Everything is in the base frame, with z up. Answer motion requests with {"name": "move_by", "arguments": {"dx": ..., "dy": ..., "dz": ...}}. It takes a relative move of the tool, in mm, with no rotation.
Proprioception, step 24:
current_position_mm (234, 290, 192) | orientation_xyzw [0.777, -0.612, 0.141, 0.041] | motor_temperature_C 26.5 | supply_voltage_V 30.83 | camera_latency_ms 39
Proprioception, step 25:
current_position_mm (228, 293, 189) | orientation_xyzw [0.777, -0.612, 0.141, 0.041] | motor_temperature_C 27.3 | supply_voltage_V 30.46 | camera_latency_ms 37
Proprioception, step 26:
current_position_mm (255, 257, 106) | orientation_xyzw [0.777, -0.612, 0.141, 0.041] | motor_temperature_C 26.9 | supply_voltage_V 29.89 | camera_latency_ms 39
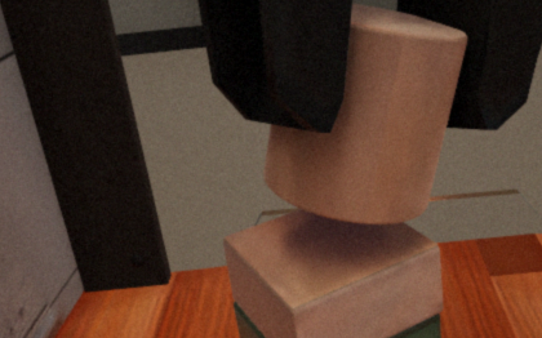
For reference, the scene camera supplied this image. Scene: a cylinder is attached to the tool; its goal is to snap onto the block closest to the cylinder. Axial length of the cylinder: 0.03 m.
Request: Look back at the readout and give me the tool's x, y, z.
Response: (255, 257, 106)
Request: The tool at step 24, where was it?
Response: (234, 290, 192)
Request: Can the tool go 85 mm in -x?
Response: {"name": "move_by", "arguments": {"dx": -85, "dy": 0, "dz": 0}}
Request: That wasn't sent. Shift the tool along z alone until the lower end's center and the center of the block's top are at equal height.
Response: {"name": "move_by", "arguments": {"dx": 0, "dy": 0, "dz": -10}}
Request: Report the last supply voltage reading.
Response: 29.89 V
